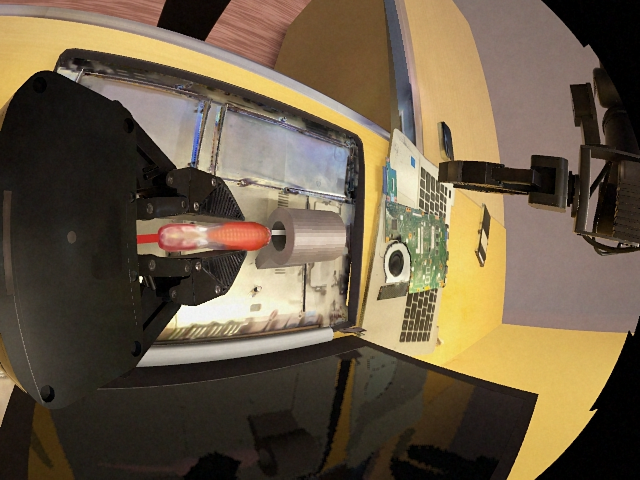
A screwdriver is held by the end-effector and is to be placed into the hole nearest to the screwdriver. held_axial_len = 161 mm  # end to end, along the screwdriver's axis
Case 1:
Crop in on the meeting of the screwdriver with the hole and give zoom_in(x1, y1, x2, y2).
zoom_in(160, 180, 300, 320)
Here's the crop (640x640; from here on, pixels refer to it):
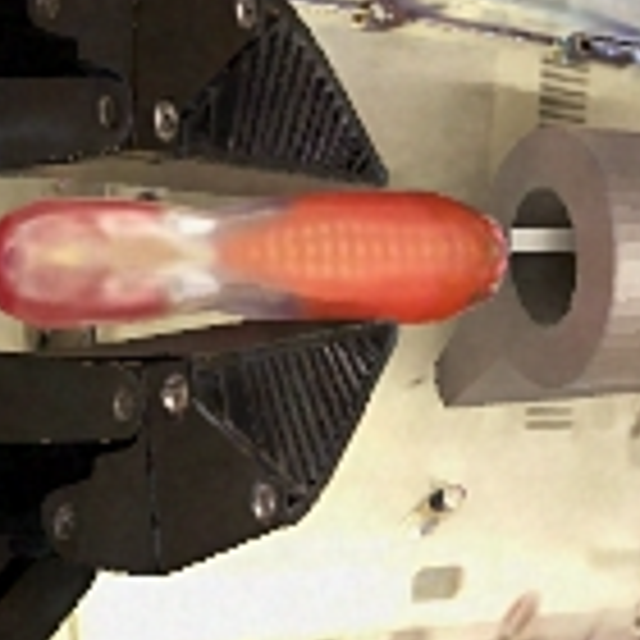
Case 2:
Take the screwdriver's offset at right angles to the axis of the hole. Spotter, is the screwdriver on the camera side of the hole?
No
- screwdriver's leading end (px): (493, 254)
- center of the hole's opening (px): (542, 257)
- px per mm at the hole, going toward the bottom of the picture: 5.6
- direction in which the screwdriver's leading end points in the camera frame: [0.77, -0.03, 0.64]
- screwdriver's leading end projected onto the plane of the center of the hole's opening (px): (519, 254)
